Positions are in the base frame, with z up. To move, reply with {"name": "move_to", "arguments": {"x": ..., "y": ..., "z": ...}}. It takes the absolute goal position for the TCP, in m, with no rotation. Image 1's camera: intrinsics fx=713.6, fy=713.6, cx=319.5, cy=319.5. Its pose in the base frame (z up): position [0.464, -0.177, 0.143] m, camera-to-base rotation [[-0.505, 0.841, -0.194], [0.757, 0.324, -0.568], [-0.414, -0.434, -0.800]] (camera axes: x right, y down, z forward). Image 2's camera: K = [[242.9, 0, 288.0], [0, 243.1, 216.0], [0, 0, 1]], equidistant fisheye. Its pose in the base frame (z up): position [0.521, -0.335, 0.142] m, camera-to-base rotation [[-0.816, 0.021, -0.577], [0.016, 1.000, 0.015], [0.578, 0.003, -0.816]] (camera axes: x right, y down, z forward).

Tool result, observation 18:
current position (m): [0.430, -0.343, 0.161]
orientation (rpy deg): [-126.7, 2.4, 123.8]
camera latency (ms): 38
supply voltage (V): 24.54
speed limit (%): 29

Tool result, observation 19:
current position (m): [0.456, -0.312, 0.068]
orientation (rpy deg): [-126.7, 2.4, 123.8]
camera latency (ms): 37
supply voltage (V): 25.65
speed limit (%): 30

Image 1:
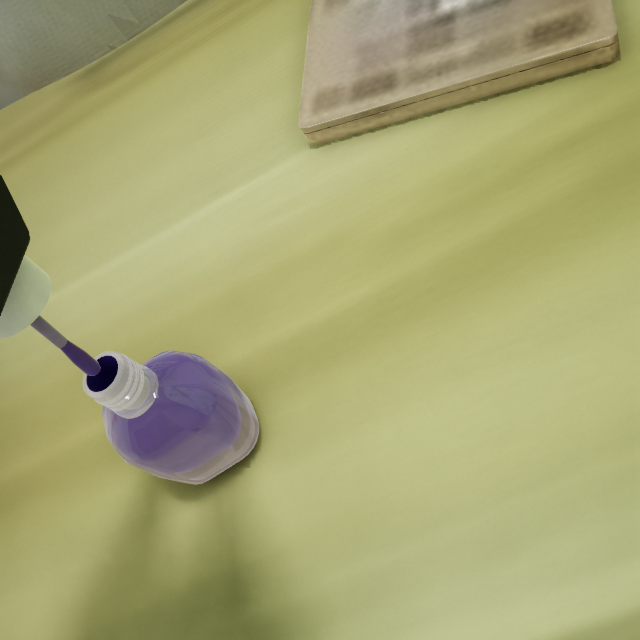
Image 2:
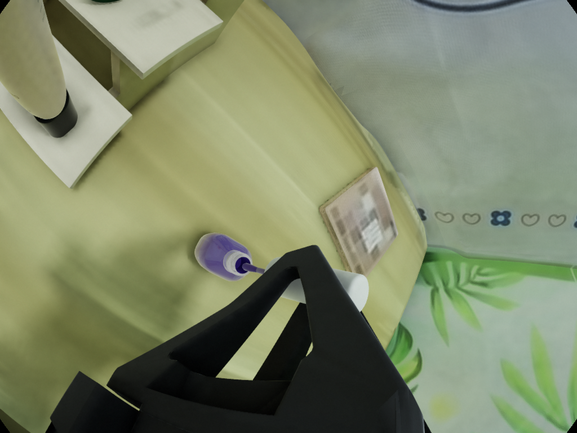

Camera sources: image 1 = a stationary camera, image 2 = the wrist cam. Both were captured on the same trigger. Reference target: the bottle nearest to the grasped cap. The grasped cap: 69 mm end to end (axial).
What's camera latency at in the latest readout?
37 ms

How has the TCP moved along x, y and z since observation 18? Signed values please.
[0.026, 0.031, -0.093]

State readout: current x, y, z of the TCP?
[0.456, -0.312, 0.068]

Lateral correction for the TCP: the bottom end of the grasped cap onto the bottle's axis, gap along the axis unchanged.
{"name": "move_to", "arguments": {"x": 0.456, "y": -0.312, "z": 0.068}}
